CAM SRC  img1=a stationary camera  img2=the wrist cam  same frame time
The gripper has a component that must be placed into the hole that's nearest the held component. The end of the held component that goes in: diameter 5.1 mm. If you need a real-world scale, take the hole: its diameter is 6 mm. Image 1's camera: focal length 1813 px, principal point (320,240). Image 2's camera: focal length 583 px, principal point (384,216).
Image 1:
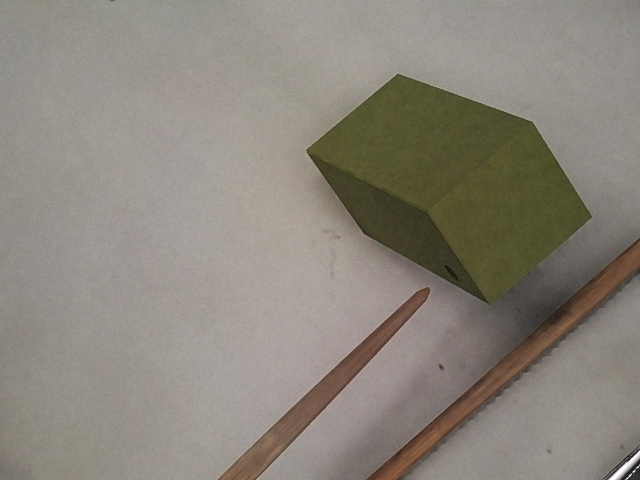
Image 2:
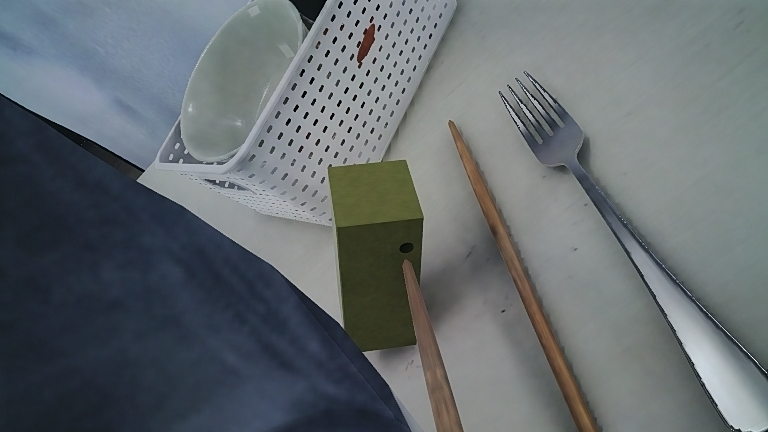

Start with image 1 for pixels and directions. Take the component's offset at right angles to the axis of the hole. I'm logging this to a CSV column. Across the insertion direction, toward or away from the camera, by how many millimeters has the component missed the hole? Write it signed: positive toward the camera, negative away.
2.2
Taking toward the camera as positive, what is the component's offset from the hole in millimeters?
2.2 mm
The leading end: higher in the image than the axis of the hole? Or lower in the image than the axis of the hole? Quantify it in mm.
Higher, 1.0 mm
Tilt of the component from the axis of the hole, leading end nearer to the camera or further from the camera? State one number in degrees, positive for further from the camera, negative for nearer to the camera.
11.7
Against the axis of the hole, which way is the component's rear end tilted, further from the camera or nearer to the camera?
Nearer
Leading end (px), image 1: (428,288)
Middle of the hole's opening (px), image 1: (452,273)
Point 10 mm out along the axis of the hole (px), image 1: (425,296)
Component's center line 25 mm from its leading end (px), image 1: (369,348)
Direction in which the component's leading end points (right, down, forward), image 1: [0.68, -0.64, 0.36]
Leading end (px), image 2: (405,260)
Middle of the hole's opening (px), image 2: (406,247)
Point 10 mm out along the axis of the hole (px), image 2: (411,265)
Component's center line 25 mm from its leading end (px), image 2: (416,299)
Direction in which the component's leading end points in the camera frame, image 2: [-0.11, -0.50, 0.86]
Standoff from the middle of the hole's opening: 8.4 mm
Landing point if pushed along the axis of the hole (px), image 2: (402,245)
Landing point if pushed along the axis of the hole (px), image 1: (451,269)
